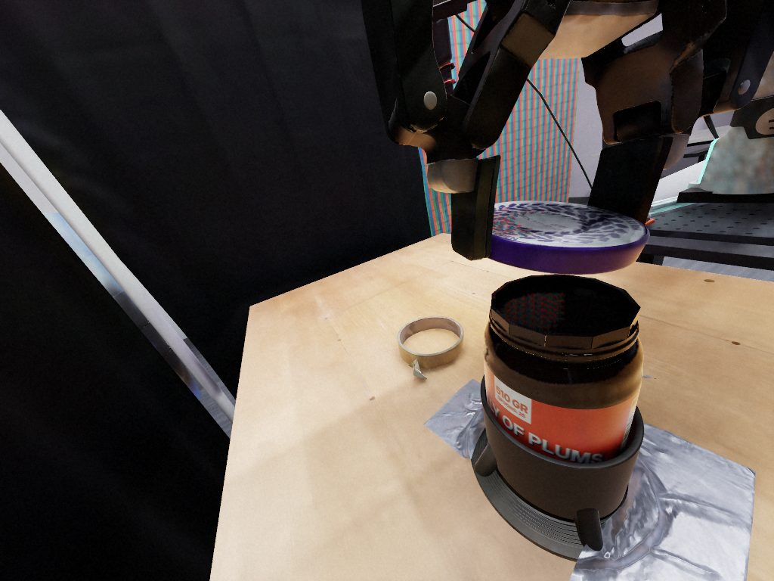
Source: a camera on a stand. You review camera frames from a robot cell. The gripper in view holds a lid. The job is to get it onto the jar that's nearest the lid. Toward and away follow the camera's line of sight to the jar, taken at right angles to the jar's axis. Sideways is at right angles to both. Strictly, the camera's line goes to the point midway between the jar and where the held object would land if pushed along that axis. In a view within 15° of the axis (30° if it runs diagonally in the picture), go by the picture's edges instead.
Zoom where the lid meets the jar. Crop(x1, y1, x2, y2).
crop(360, 100, 710, 450)
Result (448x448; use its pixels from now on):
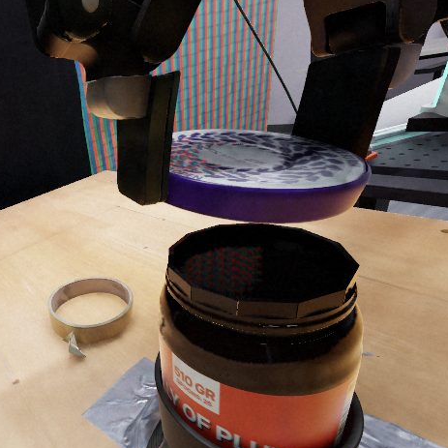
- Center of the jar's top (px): (249, 255)
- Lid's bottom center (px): (229, 180)
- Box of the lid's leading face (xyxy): [133, 153, 354, 224]
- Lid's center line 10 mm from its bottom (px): (238, 152)
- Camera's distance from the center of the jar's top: 14.6 cm
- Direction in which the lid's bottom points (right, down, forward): [0.06, 0.84, 0.53]
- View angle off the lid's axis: 71°
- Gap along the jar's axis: 3.13 cm
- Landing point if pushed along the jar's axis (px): (227, 256)
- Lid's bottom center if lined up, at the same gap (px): (254, 177)

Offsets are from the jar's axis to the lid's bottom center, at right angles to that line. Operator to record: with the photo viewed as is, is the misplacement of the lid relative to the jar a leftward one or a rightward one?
Leftward

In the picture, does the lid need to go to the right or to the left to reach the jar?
It needs to go to the right.

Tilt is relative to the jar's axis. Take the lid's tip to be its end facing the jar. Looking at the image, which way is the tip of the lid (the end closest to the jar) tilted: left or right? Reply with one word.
left

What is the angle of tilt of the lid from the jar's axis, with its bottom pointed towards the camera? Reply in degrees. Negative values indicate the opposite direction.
-1
